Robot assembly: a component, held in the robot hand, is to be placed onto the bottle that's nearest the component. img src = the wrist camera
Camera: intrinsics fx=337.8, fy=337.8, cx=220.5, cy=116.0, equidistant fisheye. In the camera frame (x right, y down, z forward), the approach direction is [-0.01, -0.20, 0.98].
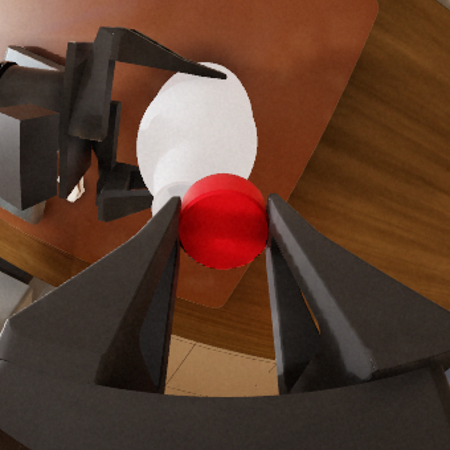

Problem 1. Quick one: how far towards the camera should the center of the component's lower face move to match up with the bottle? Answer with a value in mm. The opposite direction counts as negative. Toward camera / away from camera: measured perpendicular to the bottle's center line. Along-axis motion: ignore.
-2

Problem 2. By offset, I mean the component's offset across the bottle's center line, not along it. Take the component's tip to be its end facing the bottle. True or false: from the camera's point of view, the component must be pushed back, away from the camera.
True

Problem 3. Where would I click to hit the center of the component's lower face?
(223, 212)

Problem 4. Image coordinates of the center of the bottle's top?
(184, 211)

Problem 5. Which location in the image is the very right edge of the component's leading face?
(265, 215)

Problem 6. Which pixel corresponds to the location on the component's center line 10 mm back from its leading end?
(223, 225)

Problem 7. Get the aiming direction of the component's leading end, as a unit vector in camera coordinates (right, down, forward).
[-0.01, -0.18, 0.98]

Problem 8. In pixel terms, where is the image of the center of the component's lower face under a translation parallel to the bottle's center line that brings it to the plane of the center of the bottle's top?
(222, 209)

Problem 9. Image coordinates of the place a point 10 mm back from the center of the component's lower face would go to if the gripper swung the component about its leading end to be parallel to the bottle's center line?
(223, 226)
